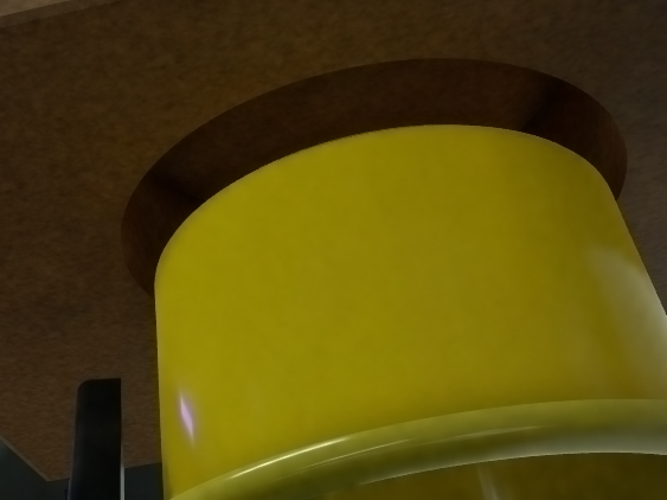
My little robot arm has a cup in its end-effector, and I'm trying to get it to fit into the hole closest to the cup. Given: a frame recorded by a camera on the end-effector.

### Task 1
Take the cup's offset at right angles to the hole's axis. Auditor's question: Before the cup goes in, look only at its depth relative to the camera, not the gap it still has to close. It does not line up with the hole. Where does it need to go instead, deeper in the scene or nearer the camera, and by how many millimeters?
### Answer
Nearer the camera, 3.6 mm
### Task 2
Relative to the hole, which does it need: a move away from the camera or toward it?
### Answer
toward
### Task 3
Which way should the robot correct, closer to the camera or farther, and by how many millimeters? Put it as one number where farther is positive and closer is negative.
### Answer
-3.6 mm
